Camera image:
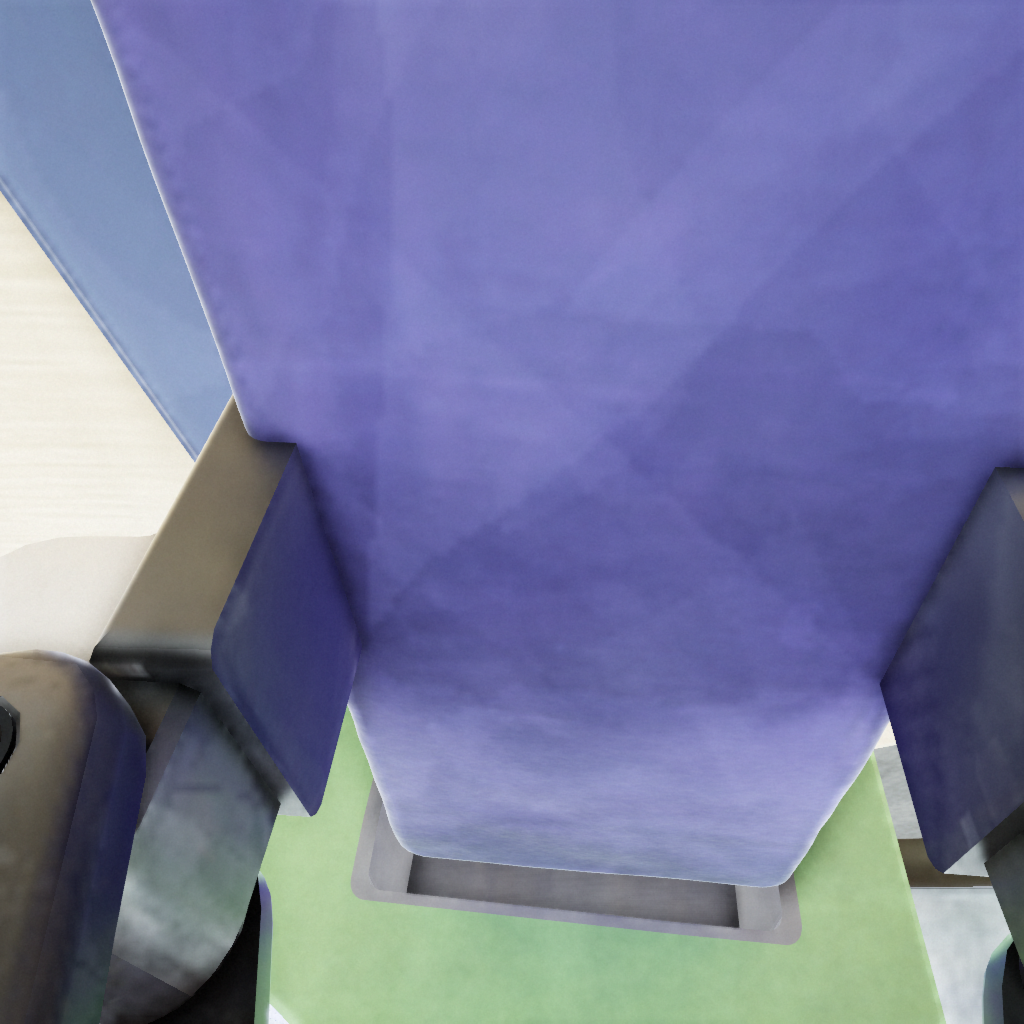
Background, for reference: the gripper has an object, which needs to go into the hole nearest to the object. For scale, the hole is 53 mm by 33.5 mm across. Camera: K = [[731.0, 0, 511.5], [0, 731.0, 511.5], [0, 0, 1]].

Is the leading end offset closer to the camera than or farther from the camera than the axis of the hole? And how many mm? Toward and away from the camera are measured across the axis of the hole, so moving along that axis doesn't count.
Farther, 1.5 mm
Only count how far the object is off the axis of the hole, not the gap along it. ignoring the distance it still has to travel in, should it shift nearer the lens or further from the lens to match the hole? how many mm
nearer the lens, 1.5 mm
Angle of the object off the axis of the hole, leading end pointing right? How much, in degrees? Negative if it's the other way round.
-1
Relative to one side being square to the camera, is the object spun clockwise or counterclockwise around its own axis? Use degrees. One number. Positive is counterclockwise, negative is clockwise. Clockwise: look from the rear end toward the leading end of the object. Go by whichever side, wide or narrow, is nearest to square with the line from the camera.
3
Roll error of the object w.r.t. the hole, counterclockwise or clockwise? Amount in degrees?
0°
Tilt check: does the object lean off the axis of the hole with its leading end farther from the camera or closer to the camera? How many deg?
0°
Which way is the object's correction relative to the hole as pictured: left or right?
Left
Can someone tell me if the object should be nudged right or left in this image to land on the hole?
It should be nudged left.
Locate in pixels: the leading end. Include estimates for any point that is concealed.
[589, 767]
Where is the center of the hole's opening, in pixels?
[572, 783]
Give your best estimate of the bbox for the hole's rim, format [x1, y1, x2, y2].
[361, 670, 785, 932]
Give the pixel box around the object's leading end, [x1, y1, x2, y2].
[411, 669, 770, 893]
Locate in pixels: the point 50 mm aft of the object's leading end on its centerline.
[609, 513]
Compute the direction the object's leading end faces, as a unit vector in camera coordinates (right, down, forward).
[0.04, 0.72, 0.70]
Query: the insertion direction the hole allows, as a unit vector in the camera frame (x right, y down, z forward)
[0.05, 0.72, 0.69]
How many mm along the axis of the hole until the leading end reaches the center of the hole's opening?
2.1 mm
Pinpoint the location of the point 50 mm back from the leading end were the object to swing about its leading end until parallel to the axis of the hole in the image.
[604, 512]
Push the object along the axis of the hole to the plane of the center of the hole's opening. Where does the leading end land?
[589, 774]
